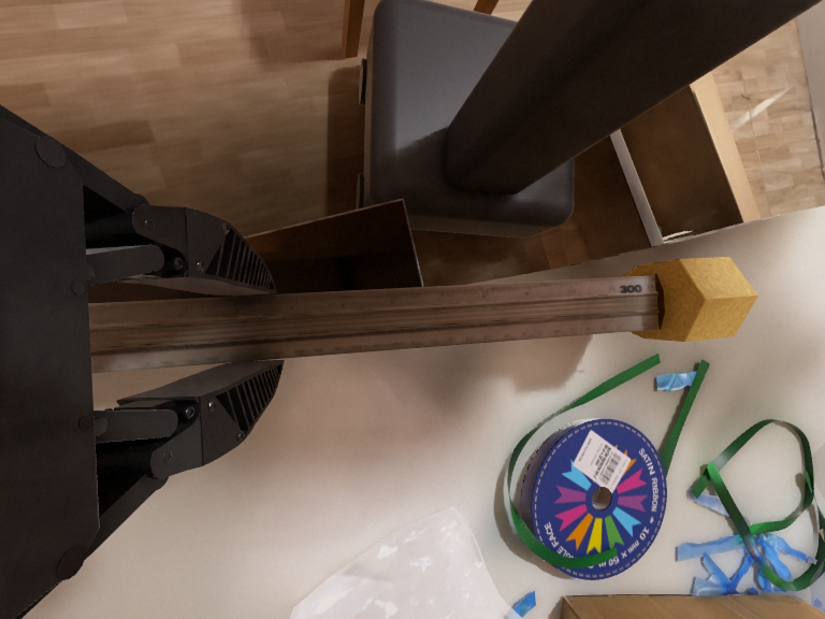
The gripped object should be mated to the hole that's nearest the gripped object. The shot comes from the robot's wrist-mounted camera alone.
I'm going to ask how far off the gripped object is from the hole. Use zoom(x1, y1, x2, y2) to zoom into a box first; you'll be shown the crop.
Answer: zoom(430, 210, 690, 470)
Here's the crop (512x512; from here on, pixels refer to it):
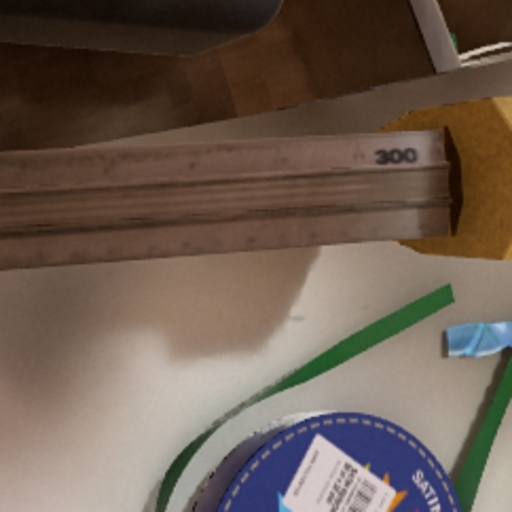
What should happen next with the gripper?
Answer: Tilt the gripped object's tail end 4° towards the camera, pivoting on its leading end. Then push it straight in.
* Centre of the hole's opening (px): (454, 180)
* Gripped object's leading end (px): (446, 182)
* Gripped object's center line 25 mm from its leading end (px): (372, 187)
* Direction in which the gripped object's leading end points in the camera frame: [0.98, -0.06, 0.17]
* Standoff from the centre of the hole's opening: 3 mm
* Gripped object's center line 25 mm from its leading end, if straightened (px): (376, 188)
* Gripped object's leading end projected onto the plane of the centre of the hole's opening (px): (455, 182)
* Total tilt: 4°
